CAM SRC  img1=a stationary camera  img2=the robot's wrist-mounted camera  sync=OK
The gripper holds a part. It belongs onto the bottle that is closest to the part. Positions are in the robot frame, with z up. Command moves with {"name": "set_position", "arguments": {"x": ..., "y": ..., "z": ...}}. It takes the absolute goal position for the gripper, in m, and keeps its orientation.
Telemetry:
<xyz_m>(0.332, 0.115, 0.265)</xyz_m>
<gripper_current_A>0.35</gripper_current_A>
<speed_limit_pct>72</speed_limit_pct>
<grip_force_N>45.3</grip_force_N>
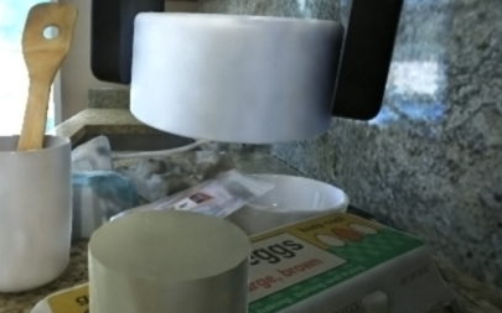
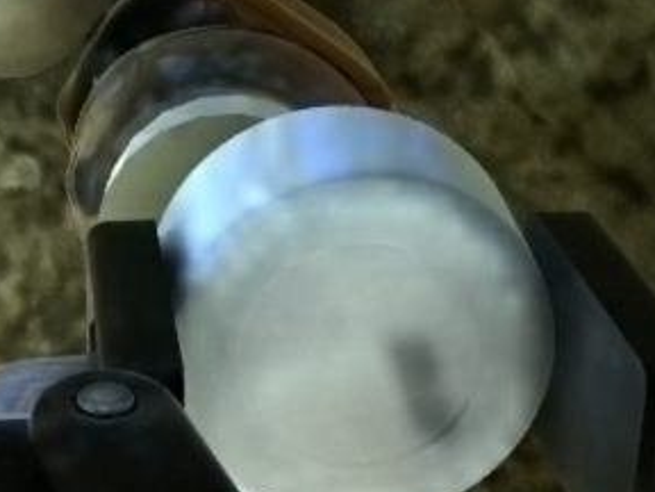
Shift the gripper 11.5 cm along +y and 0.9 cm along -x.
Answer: {"name": "set_position", "arguments": {"x": 0.323, "y": 0.230, "z": 0.265}}
